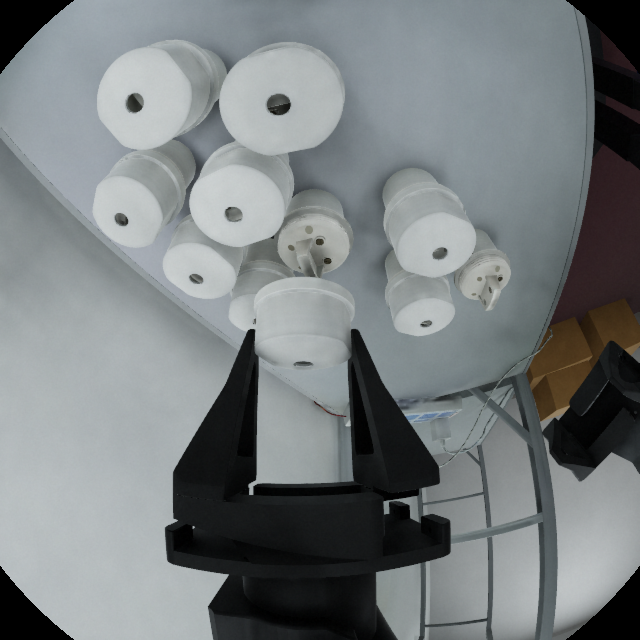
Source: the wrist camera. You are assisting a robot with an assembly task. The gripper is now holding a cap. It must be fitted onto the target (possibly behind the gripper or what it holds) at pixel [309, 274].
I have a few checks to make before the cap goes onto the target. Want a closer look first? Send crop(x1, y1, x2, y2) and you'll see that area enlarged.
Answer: crop(240, 230, 400, 390)
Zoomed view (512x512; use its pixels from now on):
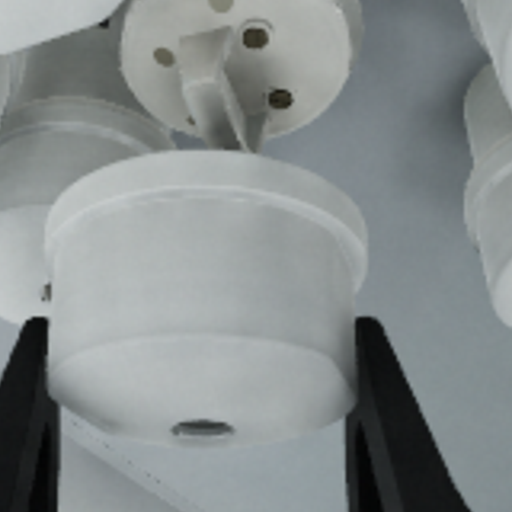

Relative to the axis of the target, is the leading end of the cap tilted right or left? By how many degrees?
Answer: 1° left

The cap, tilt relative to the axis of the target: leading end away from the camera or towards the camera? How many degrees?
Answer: 9° towards

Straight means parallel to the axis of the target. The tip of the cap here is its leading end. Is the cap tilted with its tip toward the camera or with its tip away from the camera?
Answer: It's tilted 9° with its tip toward the camera.

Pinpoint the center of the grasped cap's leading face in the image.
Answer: [205, 241]

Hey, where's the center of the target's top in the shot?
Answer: [221, 141]

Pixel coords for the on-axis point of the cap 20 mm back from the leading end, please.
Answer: [203, 358]

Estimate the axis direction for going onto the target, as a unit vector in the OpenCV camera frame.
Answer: [-0.01, -0.81, 0.58]

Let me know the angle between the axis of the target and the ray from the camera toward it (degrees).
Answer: 45

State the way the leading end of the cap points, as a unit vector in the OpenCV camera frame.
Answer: [-0.01, -0.89, 0.45]

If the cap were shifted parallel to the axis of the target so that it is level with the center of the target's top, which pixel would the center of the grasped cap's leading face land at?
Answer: [209, 149]

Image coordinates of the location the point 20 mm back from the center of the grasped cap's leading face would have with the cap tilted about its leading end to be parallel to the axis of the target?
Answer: [202, 349]
